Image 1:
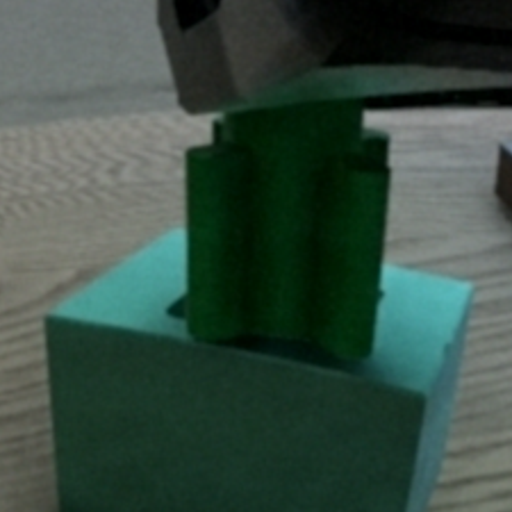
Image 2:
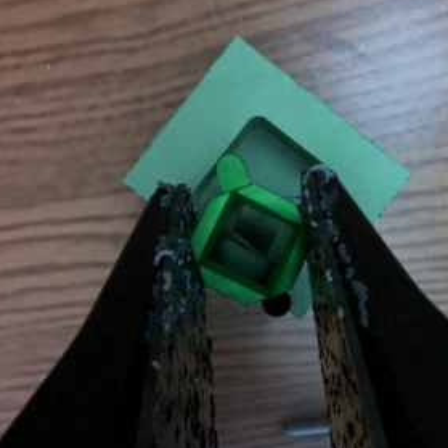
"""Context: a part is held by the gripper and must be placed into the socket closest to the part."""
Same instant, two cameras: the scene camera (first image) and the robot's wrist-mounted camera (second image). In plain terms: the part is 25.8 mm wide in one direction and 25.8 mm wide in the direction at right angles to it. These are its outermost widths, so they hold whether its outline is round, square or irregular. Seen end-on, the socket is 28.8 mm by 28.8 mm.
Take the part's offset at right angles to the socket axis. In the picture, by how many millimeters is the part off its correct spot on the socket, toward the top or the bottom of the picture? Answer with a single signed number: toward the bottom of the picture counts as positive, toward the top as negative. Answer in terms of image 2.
+10.0 mm
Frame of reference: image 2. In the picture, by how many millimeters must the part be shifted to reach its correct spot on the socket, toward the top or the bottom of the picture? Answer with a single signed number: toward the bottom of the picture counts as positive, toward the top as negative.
-10.0 mm
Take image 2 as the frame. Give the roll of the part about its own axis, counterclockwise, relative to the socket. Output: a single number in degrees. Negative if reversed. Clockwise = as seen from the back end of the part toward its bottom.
12
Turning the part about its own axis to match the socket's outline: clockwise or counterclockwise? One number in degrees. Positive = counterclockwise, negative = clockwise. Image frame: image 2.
-12
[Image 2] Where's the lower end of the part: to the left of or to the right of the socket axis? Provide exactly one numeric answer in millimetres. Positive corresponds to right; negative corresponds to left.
-2.6
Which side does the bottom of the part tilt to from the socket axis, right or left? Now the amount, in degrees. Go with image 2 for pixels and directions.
right, 1°
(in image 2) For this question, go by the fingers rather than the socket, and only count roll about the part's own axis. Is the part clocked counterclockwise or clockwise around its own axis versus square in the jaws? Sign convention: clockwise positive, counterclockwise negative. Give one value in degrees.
32
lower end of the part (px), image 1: (286, 312)
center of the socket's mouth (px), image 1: (280, 299)
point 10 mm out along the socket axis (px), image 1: (283, 239)
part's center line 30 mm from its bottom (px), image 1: (295, 110)
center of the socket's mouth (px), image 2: (266, 189)
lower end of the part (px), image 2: (255, 229)
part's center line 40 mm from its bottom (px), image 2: (251, 241)
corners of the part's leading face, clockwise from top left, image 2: (231, 160), (324, 205), (279, 297), (186, 253)
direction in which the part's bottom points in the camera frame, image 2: [-0.03, -0.01, 1.00]
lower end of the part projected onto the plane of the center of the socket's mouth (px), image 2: (255, 229)
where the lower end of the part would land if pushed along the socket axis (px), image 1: (286, 325)
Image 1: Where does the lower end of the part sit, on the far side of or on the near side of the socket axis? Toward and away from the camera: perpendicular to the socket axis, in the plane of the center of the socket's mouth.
near side
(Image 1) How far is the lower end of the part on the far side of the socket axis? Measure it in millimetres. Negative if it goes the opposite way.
-10.2
